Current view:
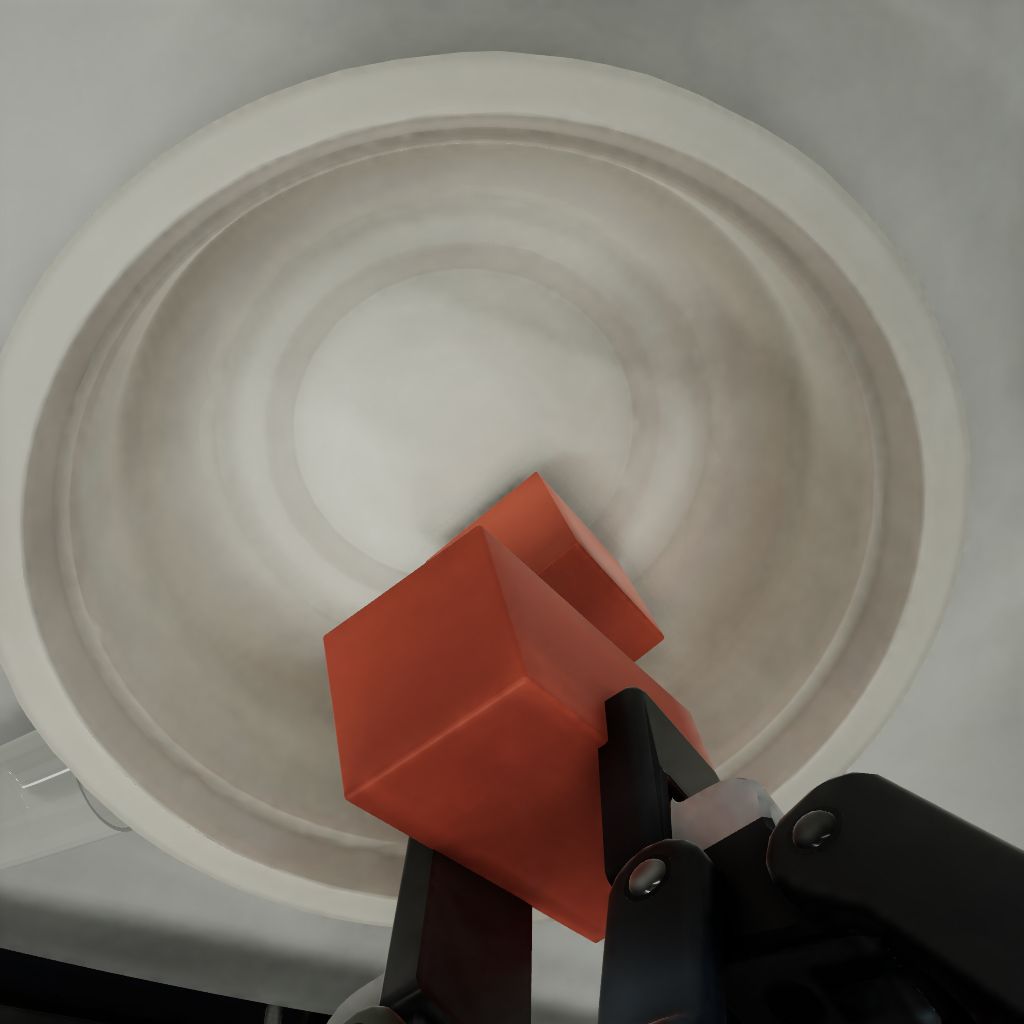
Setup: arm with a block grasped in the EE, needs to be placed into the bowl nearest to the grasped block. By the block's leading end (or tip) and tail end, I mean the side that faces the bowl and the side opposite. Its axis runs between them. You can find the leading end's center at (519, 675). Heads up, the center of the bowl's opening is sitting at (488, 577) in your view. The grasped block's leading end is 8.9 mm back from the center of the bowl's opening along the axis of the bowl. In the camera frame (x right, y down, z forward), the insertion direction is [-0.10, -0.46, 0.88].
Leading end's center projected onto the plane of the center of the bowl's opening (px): (514, 643)
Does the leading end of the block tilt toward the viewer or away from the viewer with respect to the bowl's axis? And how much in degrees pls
Toward, 13 deg
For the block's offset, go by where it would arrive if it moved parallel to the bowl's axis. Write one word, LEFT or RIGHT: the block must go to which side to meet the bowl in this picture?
LEFT
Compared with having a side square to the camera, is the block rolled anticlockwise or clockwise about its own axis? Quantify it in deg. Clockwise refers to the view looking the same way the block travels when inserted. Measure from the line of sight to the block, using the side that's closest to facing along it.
Anticlockwise, 25 deg
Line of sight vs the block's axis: 50 deg
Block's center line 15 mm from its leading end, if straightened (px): (530, 736)
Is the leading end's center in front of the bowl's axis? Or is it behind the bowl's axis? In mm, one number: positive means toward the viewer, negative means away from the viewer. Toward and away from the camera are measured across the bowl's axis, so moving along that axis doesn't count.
-13
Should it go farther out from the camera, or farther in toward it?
Farther in toward the camera, 13 mm.
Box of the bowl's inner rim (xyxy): [27, 119, 918, 900]
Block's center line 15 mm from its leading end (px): (542, 751)
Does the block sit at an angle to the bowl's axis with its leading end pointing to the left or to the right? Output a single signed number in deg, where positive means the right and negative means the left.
-5
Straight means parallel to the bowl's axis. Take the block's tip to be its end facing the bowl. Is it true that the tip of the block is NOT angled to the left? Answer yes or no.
no
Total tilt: 14 deg
